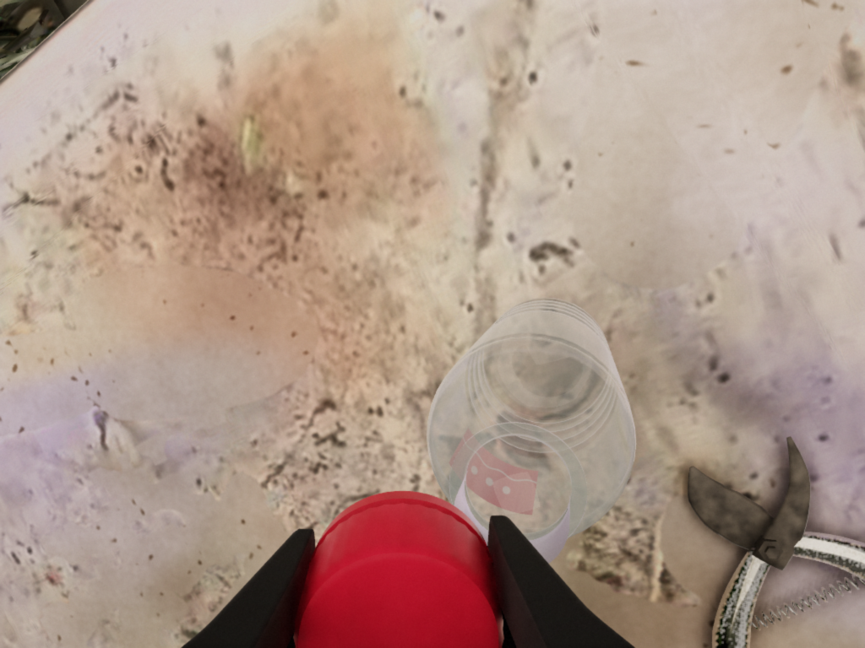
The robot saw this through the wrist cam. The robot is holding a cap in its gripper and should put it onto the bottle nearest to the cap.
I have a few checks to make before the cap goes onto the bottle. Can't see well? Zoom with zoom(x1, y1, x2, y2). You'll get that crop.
zoom(210, 188, 670, 648)
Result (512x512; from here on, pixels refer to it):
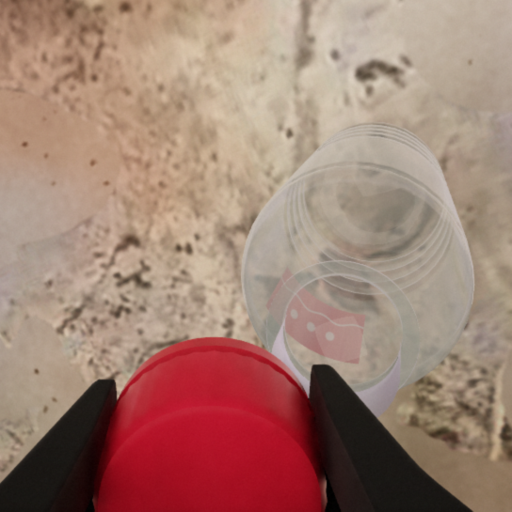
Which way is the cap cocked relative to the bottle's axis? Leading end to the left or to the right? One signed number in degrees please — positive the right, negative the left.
-14
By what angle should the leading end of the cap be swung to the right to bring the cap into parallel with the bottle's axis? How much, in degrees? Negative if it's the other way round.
14
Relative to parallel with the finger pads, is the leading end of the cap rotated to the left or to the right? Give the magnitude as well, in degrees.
0°
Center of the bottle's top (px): (334, 368)
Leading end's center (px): (213, 431)
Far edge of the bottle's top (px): (313, 424)
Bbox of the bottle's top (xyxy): [270, 306, 400, 429]
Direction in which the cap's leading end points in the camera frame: [-0.02, -0.17, 0.98]
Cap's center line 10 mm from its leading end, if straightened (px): (195, 467)
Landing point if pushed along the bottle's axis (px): (252, 354)
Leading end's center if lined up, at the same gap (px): (315, 450)
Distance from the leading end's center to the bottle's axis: 16.2 mm
